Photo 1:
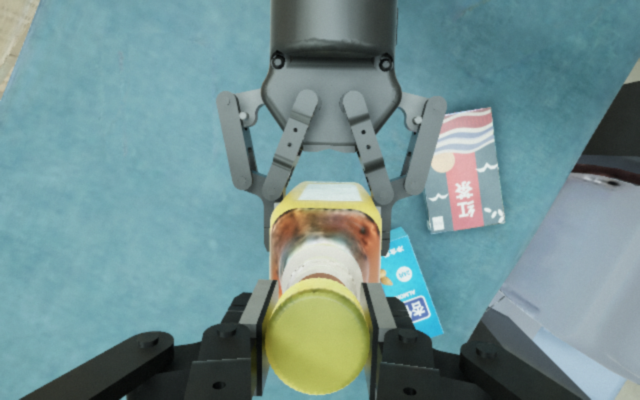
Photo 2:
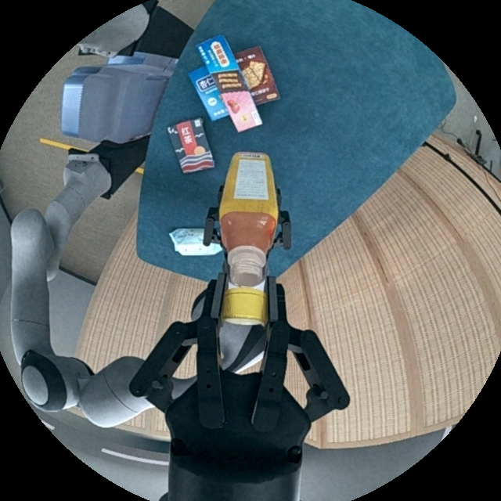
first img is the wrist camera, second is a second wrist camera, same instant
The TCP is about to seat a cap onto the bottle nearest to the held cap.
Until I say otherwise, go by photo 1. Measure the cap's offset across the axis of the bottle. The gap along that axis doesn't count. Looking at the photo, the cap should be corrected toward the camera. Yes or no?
Yes
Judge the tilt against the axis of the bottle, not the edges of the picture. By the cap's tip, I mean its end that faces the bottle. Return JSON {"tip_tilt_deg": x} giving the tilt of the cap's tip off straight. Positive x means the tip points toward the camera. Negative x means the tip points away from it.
{"tip_tilt_deg": -8}
